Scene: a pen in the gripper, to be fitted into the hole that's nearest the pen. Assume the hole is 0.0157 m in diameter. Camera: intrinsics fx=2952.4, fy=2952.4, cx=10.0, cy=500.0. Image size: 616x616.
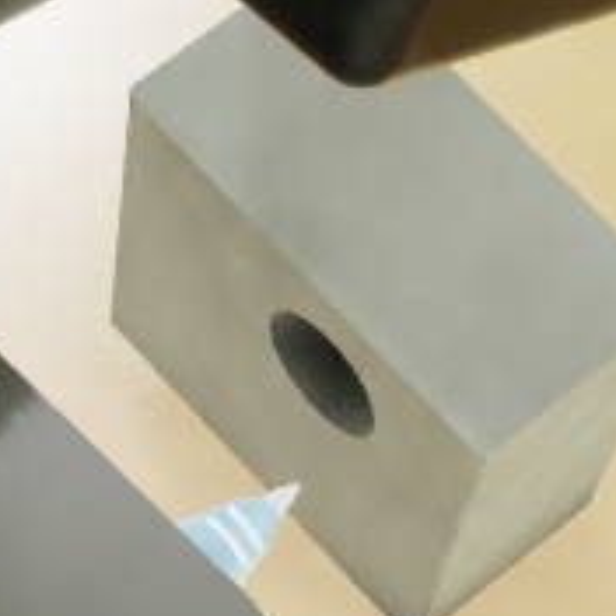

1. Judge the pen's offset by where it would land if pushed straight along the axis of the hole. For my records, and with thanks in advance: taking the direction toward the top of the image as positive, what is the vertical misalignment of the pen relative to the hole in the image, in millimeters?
-7.5 mm
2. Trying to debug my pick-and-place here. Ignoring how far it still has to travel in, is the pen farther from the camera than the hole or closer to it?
Farther
